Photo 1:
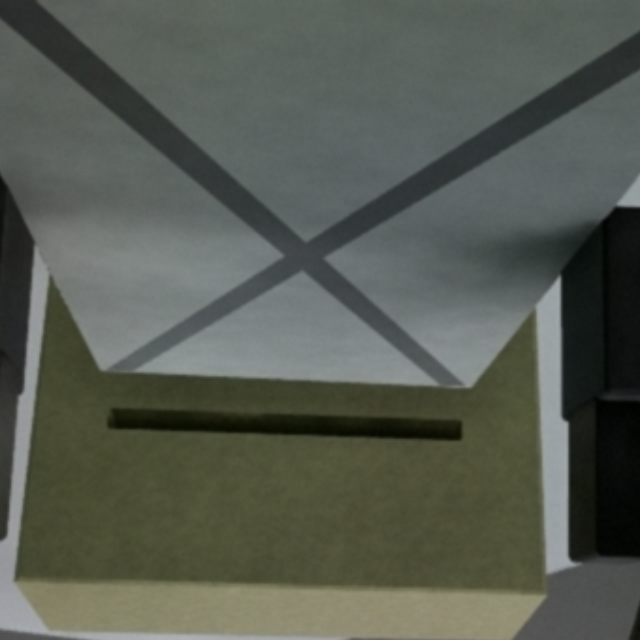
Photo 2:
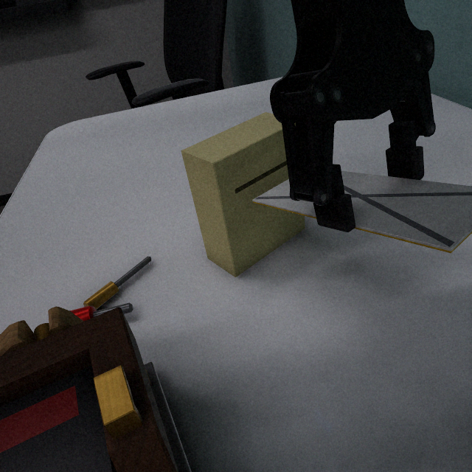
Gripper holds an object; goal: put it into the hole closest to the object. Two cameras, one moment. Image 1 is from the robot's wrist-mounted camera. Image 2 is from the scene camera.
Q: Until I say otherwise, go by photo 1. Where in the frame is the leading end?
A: [288, 372]

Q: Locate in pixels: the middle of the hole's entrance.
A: [286, 424]

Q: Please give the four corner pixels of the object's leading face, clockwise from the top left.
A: [100, 355], [472, 372], [472, 388], [99, 371]

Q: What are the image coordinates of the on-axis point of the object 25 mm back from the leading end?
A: [293, 332]

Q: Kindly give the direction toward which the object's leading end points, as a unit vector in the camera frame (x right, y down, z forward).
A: [-0.10, 0.21, 0.97]

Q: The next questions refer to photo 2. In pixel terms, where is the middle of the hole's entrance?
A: [264, 174]

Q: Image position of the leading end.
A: [282, 184]

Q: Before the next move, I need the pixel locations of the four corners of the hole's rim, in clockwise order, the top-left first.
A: [234, 189], [291, 157], [292, 161], [235, 194]

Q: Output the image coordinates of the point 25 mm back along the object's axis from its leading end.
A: [309, 188]

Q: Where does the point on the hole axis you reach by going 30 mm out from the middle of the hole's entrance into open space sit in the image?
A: [296, 186]

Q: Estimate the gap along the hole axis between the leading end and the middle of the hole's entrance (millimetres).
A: 17.2

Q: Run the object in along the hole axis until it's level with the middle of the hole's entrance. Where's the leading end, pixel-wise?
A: [265, 177]

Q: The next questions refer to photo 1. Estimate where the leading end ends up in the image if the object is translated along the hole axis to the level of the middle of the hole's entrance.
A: [287, 413]

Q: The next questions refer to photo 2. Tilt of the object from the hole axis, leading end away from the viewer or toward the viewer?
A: Away

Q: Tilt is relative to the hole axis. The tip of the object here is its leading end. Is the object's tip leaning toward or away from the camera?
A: It's leaning away from the camera.

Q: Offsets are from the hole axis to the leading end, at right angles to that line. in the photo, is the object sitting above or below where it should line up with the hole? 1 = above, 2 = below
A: 2

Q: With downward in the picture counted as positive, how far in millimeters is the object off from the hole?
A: +1.5 mm

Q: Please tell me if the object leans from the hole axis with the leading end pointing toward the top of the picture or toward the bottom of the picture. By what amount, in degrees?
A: 7° down

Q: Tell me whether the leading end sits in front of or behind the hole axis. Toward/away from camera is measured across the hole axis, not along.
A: Behind

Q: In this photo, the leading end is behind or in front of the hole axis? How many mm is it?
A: 1.2 mm behind
